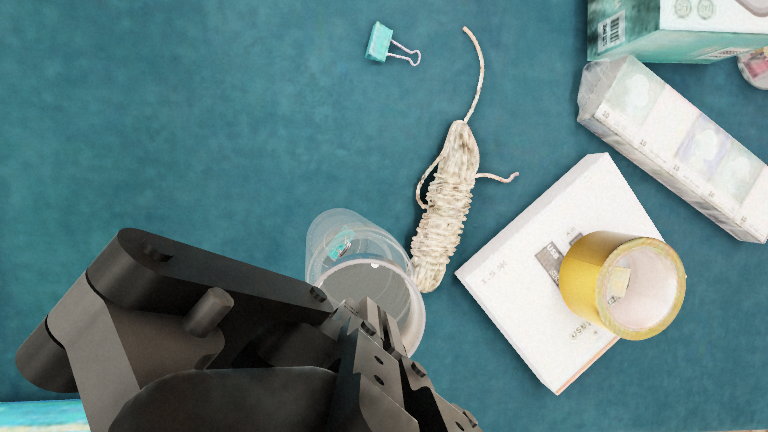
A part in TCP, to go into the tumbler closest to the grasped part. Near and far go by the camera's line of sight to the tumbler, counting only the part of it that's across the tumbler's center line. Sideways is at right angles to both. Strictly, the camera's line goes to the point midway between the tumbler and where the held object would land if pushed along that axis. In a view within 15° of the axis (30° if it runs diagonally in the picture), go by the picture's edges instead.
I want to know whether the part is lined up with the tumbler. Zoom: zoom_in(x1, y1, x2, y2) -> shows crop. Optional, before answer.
zoom_in(250, 150, 460, 360)
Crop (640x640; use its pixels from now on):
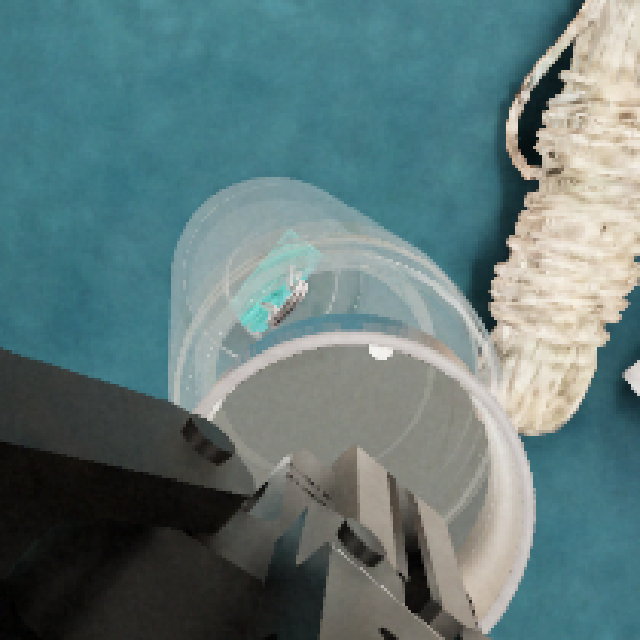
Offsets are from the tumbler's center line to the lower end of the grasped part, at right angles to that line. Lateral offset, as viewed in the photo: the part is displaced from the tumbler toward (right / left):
Left
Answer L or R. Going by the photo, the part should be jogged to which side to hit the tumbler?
R
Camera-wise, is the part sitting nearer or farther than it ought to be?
nearer
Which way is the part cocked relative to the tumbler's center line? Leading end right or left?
Right
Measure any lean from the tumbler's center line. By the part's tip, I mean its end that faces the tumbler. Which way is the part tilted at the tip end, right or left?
Right
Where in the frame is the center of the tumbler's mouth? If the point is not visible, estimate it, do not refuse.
(346, 412)
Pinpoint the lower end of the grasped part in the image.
(347, 466)
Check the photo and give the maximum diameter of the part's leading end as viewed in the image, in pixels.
313 px
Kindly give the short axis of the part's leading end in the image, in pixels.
302 px
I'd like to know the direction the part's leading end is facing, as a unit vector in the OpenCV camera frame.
[-0.06, -0.09, 0.99]
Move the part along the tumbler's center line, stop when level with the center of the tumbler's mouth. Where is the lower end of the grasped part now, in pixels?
(316, 399)
